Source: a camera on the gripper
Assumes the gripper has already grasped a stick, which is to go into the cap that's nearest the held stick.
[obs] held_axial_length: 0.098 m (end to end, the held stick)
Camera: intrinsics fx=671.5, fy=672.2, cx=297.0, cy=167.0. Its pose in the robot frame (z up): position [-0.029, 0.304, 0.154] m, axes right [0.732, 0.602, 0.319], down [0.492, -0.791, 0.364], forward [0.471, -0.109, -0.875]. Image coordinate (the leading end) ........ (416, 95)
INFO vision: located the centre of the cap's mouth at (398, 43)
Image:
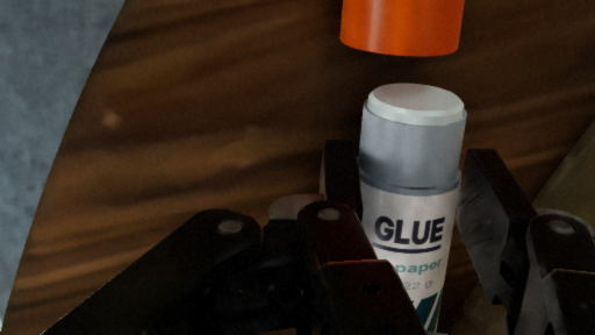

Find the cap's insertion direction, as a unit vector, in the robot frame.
[-0.59, 0.81, 0.00]
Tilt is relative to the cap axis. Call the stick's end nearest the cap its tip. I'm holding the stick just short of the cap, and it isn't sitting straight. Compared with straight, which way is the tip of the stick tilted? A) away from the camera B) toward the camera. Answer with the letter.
B
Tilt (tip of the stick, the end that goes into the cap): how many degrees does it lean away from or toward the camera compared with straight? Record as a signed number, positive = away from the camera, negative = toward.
-3°
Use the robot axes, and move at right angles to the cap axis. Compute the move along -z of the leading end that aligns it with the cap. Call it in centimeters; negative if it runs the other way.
+0.33
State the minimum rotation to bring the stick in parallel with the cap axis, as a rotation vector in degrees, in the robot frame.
[-2, -2, -1]
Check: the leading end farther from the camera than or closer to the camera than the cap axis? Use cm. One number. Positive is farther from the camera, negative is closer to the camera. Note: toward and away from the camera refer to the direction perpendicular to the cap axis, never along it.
-0.08
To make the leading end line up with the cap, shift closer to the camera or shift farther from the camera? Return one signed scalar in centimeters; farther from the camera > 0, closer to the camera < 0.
+0.08
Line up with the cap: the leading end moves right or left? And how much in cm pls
0.55 cm left
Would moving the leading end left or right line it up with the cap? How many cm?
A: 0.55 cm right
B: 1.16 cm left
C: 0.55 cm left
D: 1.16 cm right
C
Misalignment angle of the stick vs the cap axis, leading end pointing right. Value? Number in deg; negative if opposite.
0
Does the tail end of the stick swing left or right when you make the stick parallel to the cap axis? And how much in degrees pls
0°
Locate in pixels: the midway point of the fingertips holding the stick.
(401, 177)
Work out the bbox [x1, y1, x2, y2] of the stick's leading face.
[369, 81, 464, 111]
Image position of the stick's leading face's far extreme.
(417, 81)
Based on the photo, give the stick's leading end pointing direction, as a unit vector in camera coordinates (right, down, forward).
[0.05, -0.91, -0.41]
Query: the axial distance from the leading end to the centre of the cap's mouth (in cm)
1.16
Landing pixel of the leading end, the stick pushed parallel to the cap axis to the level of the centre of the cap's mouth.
(422, 46)
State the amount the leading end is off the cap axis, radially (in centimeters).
0.56
